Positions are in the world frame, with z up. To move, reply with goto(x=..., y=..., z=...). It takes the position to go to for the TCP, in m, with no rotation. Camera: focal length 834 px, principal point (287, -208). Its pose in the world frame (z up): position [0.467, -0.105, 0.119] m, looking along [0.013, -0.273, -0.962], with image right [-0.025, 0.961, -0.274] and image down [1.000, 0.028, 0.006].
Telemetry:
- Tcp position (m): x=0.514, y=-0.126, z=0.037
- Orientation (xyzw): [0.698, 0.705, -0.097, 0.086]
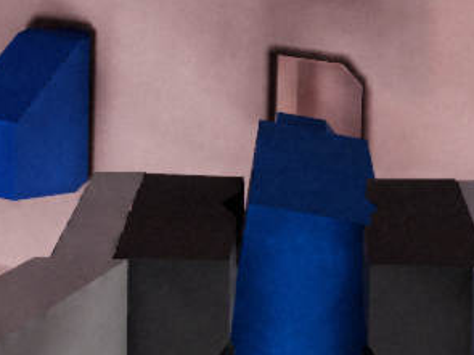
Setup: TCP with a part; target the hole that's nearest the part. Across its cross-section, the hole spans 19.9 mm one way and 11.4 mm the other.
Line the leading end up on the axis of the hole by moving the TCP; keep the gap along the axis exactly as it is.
goto(x=0.512, y=-0.126, z=0.037)
